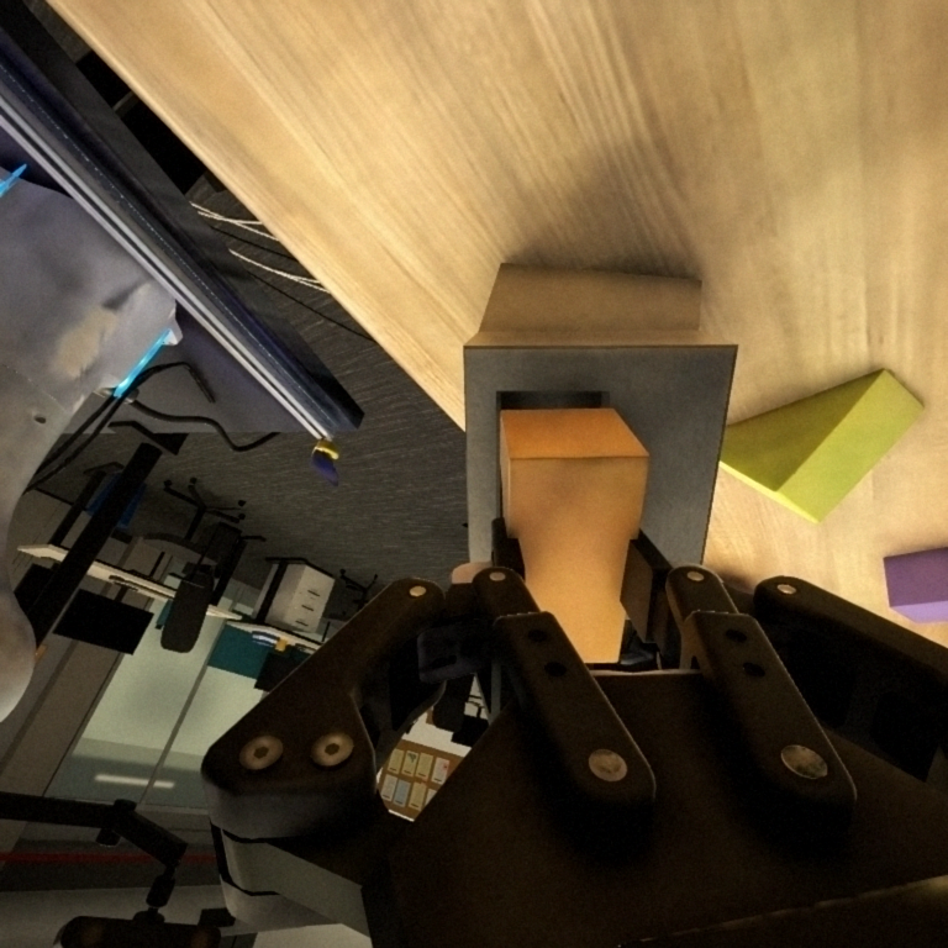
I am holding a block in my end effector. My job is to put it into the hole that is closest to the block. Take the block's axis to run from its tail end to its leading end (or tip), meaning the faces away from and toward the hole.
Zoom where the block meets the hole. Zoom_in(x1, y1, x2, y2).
zoom_in(330, 280, 700, 650)
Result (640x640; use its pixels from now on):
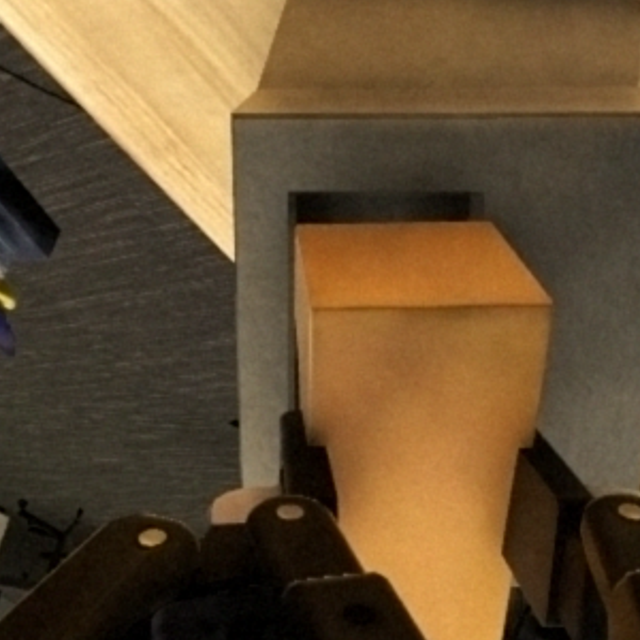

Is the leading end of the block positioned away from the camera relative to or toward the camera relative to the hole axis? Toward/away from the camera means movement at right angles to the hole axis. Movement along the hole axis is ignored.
Away

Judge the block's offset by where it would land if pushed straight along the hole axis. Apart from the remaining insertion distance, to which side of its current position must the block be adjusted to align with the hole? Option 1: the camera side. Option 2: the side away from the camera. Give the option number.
1

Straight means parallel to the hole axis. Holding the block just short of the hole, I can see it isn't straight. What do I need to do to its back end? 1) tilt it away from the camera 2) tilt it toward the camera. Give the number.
2

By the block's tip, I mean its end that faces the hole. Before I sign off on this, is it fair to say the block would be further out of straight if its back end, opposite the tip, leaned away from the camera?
Yes

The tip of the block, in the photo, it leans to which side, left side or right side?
left

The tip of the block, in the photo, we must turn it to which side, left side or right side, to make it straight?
right

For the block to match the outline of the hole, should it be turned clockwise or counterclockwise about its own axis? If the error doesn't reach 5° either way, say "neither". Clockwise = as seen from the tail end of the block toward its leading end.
neither

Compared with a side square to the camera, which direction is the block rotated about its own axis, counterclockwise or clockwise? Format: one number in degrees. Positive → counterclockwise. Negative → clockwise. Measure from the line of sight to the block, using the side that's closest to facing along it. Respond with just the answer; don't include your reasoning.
-17
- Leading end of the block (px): (381, 390)
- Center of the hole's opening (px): (377, 368)
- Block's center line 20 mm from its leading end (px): (396, 444)
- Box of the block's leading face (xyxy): [290, 219, 490, 534]
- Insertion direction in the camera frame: [0.12, -0.36, 0.92]
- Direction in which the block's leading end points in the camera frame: [-0.02, -0.45, 0.89]
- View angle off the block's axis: 32°
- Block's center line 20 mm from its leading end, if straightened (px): (382, 435)
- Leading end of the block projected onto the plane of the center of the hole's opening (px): (380, 377)
